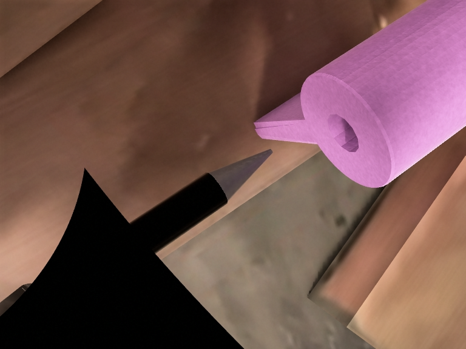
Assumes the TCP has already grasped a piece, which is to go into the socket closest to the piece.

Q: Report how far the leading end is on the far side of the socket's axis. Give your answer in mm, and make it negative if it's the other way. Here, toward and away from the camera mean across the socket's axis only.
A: 6.7
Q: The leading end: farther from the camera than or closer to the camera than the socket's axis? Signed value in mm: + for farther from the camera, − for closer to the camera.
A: 6.7
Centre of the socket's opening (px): (342, 133)
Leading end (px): (271, 150)
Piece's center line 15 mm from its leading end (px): (212, 190)
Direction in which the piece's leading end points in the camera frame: [0.80, -0.54, 0.25]
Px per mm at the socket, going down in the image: 5.0
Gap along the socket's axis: 12.2 mm
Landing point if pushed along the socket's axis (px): (316, 120)
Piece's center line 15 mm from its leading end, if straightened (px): (212, 190)
